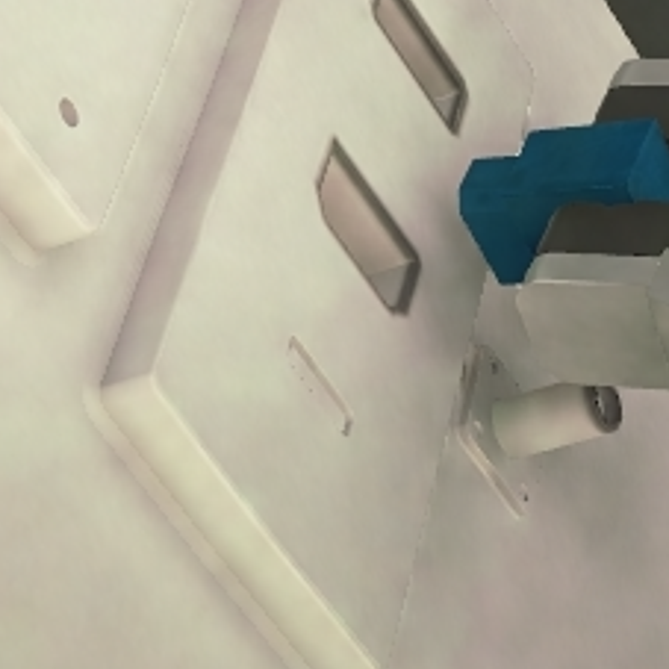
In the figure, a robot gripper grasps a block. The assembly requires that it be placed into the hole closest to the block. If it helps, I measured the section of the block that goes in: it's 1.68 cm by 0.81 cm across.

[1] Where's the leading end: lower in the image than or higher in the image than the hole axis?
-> Lower
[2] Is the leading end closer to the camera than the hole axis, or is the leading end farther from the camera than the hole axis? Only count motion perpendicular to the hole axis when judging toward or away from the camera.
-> Farther
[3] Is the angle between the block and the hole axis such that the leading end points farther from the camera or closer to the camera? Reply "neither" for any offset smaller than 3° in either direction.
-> Farther
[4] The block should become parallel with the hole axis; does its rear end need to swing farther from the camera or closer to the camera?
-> Farther
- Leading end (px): (489, 228)
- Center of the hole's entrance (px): (367, 233)
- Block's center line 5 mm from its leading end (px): (523, 225)
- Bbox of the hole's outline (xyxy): [323, 150, 414, 304]
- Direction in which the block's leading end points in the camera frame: [-0.86, 0.06, 0.51]
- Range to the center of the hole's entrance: 41.4 cm
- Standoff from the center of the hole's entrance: 11 mm
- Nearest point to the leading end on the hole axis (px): (442, 207)
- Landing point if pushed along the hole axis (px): (416, 252)
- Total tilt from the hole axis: 13.0°
